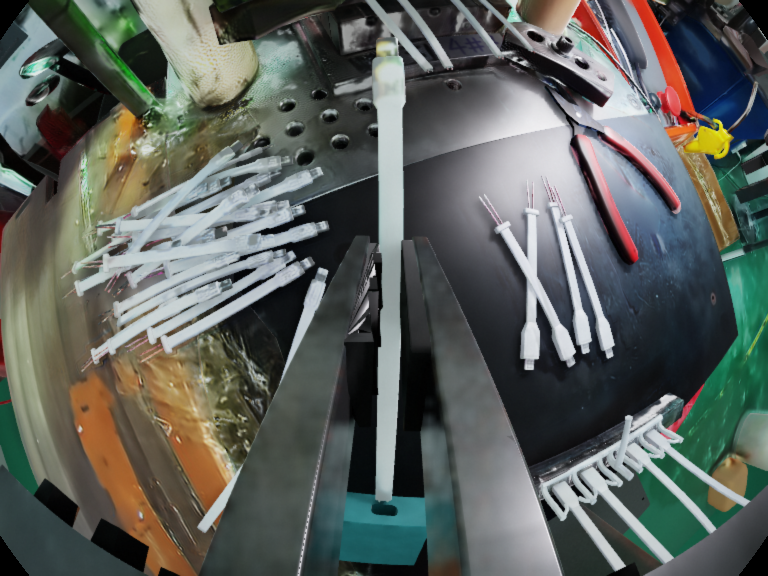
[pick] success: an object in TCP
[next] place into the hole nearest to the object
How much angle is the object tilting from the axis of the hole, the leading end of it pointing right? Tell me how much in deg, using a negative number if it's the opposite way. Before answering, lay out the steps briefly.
Leading end at (383, 501)
50 mm back along its center line: (383, 408)
If it were straight, that would be at (401, 410)
The difference has a component of 18.0 px left
At about 3.05 px/mm, that's 18.0 / 3.05 = 5.9 mm
Its back end leans asin(5.9 / 50) = 7° that way, so its leading end points right
=> +7
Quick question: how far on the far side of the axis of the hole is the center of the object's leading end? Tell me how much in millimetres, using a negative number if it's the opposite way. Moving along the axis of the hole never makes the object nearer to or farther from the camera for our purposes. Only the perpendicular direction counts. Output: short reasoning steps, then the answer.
Leading end at (383, 501), hole at (384, 509)
Gap along the axis ≈ 0.7 mm
Pushed straight in, it lands at (383, 502)
Its miss has a component of 6.8 px away from the camera
Scale that way ≈ 1.81 px/mm
Offset = 6.8 / 1.81 = 3.8 mm
=> +3.8
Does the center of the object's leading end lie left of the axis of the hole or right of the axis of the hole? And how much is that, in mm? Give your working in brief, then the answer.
Leading end at (383, 501), hole at (384, 509)
Gap along the axis ≈ 0.7 mm
Pushed straight in, it lands at (383, 502)
Its miss has a component of 2.7 px left
Scale that way ≈ 2.43 px/mm
Offset = 2.7 / 2.43 = 1.1 mm
=> left, 1.1 mm
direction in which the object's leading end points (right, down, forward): [0.00, 0.97, 0.23]
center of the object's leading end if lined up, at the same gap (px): (384, 508)
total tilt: 7 degrees
